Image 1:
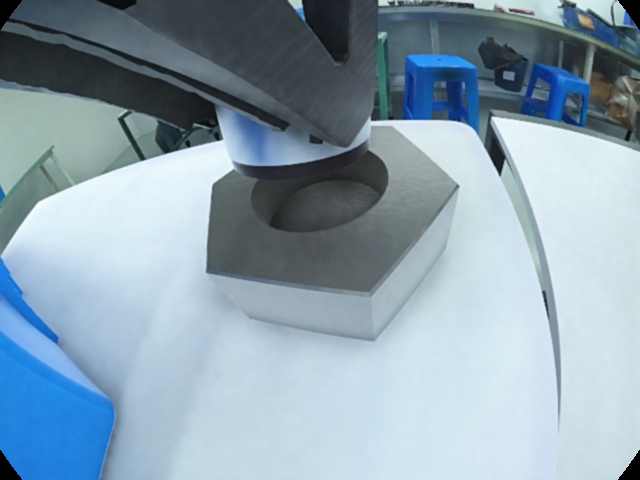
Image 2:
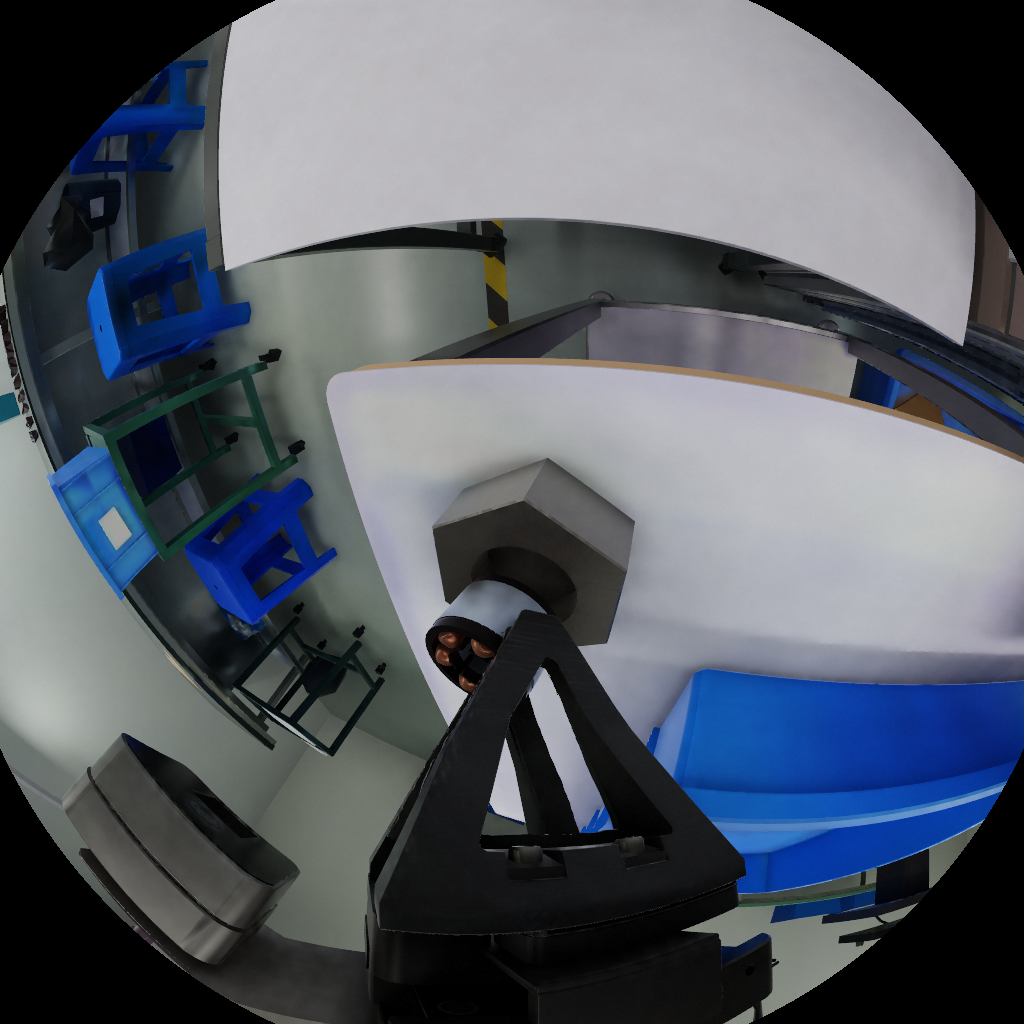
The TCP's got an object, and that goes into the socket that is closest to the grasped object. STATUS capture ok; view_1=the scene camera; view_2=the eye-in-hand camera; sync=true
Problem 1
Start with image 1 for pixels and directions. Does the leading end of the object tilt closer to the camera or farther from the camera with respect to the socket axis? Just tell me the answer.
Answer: Closer
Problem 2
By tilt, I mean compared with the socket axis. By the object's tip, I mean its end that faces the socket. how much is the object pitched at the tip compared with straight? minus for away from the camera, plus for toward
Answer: +6°
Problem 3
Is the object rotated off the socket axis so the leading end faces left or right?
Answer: Left
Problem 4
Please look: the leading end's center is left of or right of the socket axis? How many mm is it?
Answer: Left, 2.0 mm
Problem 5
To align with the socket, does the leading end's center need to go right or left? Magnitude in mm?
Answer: Right, 2.0 mm
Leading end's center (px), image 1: (299, 145)
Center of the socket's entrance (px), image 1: (317, 179)
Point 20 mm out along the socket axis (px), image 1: (299, 112)
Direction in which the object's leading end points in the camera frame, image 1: [0.11, 0.74, 0.67]
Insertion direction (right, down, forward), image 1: [0.20, 0.64, 0.74]
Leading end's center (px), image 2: (511, 617)
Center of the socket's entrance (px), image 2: (522, 590)
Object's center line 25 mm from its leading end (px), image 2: (471, 671)
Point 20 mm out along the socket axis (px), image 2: (502, 634)
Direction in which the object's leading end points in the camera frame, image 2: [0.47, -0.47, 0.75]
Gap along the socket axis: 10.8 mm
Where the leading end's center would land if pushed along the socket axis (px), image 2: (522, 594)
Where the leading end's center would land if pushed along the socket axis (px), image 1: (309, 179)
